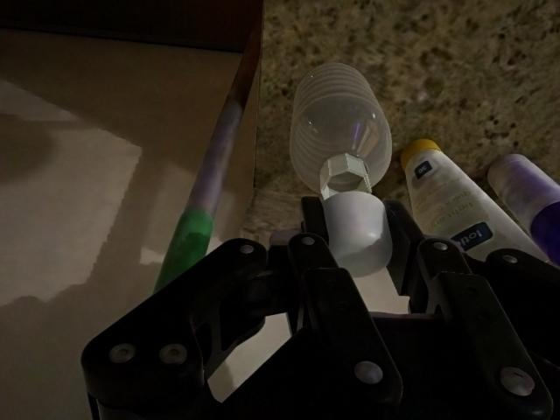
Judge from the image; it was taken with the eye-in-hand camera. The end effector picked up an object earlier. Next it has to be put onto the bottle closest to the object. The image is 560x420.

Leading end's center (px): (350,216)
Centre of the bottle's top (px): (346,191)
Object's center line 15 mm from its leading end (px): (354,245)
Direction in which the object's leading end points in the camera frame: [0.01, -0.70, 0.71]
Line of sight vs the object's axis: 46 degrees
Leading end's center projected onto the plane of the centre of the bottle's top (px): (345,188)
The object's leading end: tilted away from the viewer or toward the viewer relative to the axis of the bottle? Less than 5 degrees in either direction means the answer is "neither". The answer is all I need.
Toward
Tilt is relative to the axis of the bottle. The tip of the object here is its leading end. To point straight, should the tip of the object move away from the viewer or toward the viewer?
away
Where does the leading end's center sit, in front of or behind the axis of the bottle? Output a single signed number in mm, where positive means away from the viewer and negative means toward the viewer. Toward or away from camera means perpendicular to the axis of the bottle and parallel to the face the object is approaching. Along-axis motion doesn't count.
-1.8
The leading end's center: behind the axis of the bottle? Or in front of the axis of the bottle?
In front
